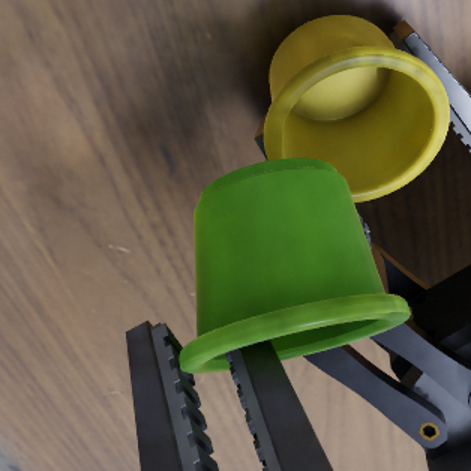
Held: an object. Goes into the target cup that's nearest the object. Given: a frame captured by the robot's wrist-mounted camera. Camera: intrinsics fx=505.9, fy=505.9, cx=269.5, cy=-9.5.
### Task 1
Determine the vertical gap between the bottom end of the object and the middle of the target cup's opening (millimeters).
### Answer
13.1 mm
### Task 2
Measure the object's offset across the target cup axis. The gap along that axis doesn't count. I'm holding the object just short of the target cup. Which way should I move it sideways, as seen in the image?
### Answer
Right.
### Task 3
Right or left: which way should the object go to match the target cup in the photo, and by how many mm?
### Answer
Right, 27.8 mm
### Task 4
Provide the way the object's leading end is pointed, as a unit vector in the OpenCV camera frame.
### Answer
[-0.18, -0.74, 0.65]
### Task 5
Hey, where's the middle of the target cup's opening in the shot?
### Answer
x=359, y=134
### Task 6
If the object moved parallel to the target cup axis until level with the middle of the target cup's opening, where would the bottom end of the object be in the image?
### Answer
x=263, y=152
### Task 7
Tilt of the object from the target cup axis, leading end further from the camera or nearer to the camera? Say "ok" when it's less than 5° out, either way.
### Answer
Nearer
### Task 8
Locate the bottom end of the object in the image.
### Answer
x=269, y=188
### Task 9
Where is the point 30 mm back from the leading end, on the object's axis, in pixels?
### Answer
x=293, y=322
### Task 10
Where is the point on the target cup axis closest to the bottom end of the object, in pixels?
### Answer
x=374, y=167
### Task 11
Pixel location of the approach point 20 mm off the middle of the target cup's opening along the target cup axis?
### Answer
x=382, y=188
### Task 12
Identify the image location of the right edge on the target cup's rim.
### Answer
x=435, y=111
